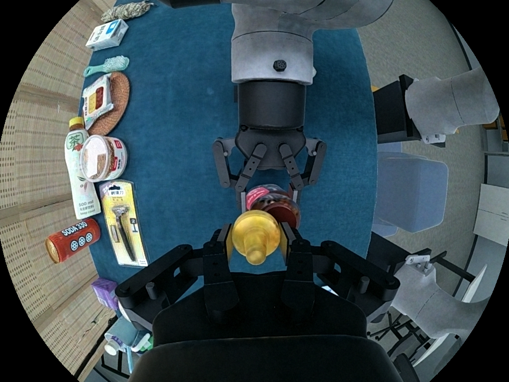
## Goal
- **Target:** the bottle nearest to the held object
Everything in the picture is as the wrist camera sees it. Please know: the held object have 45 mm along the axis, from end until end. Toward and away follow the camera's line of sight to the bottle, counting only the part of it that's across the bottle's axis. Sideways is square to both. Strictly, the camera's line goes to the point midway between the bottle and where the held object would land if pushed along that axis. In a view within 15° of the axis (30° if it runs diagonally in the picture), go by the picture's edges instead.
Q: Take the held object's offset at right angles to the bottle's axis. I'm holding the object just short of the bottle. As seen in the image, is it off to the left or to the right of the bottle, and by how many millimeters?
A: To the left, 23 mm
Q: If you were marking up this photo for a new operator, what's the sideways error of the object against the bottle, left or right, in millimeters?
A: Left, 23 mm
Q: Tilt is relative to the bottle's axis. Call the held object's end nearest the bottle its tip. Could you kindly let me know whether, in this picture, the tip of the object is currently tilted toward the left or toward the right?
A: The tip is tilted toward the right.
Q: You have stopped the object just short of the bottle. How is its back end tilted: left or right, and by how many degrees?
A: Left, 3°
